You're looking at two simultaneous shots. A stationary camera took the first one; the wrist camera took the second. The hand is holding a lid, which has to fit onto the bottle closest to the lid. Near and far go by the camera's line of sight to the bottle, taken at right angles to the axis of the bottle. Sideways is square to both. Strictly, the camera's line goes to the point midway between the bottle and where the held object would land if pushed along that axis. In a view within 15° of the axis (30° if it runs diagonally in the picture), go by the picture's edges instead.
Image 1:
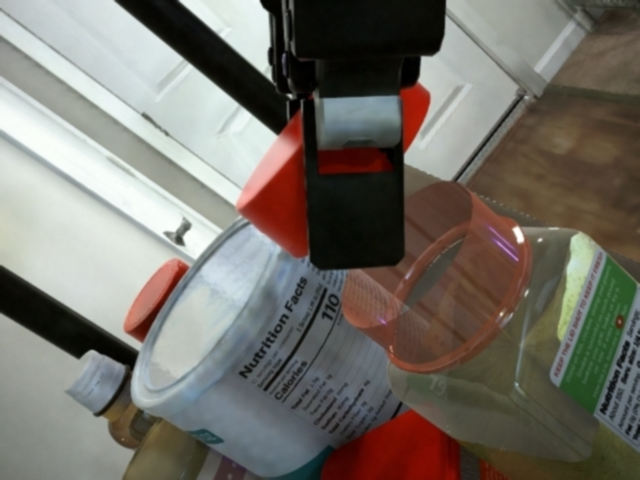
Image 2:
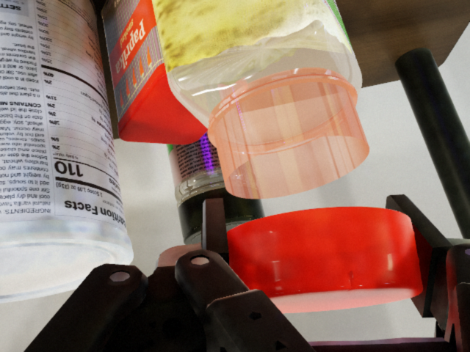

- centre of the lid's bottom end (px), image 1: (358, 174)
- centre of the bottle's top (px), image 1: (448, 289)
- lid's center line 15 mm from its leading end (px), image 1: (314, 138)
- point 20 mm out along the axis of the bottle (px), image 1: (399, 248)
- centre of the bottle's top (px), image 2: (283, 122)
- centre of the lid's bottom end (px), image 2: (314, 233)
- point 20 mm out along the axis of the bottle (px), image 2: (298, 175)
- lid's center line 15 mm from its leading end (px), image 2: (320, 284)
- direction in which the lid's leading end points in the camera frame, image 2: [-0.07, -0.94, 0.35]
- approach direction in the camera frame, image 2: [-0.22, -0.91, 0.36]
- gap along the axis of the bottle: 41.8 mm
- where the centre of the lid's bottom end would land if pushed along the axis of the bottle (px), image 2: (279, 111)
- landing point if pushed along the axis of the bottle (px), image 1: (464, 263)

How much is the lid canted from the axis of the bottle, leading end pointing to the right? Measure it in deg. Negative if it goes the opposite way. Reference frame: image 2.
9

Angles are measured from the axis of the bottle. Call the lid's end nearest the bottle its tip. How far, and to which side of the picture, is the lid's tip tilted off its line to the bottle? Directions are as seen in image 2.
9° to the right

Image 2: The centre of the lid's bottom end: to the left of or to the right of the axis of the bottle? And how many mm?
left, 0.3 mm

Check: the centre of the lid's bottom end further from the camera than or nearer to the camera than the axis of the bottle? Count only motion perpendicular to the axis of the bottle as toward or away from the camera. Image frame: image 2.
nearer
